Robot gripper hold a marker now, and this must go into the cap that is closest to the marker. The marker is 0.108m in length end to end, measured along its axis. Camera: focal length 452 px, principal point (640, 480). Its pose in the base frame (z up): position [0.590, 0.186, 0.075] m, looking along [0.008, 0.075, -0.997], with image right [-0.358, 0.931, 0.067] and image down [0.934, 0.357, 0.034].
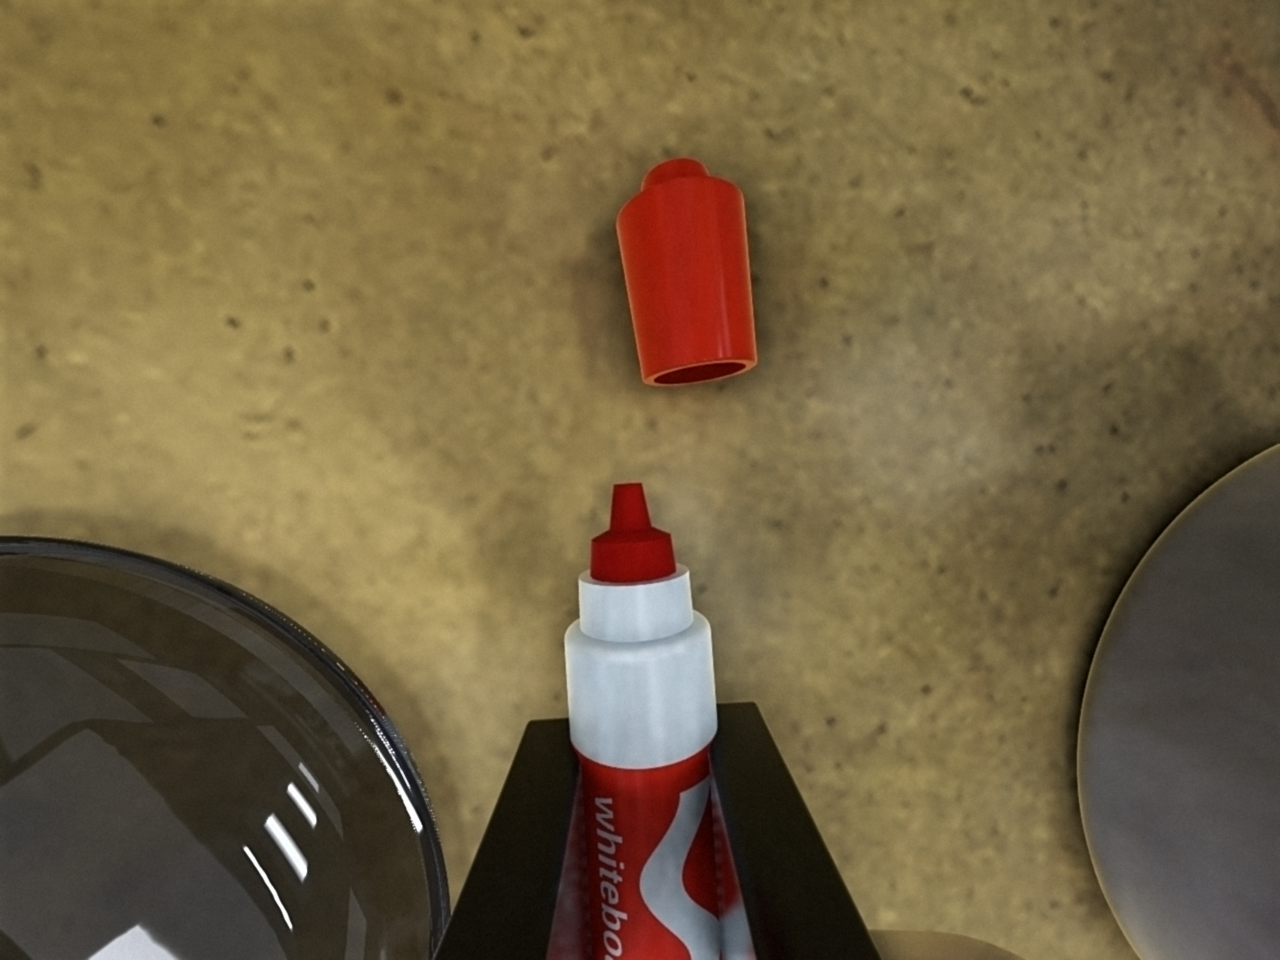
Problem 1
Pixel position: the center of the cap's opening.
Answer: (699, 374)
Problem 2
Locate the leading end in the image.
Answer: (627, 483)
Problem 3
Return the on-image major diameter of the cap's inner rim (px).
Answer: 94 px
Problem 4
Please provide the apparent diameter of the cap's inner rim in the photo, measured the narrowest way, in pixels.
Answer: 16 px
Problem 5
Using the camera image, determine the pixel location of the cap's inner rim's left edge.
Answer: (653, 380)
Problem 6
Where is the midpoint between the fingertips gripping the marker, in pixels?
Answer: (649, 791)
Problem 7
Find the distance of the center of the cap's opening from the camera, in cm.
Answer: 6.8 cm
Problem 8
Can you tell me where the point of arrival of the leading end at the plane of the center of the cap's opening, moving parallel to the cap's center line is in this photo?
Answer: (611, 361)
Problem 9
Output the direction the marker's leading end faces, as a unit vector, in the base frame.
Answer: [-0.91, -0.42, -0.02]
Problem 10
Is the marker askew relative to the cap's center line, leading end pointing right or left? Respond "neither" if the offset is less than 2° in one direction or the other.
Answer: Right
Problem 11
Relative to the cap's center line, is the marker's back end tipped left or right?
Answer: Left
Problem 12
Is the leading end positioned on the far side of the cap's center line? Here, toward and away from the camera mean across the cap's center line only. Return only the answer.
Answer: No
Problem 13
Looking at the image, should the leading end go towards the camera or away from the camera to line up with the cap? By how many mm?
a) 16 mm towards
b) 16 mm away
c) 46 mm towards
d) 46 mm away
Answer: b
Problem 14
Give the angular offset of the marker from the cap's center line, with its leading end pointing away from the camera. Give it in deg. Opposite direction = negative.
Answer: 1
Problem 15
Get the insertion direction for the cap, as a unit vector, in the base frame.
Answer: [-0.88, -0.48, 0.00]
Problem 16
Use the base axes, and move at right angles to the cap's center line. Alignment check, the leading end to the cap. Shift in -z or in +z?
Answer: -z
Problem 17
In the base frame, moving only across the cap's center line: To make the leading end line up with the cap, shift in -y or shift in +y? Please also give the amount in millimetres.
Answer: +y, 11 mm
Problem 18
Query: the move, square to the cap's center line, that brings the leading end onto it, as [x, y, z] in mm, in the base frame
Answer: [-6.1, 11.3, -14.4]
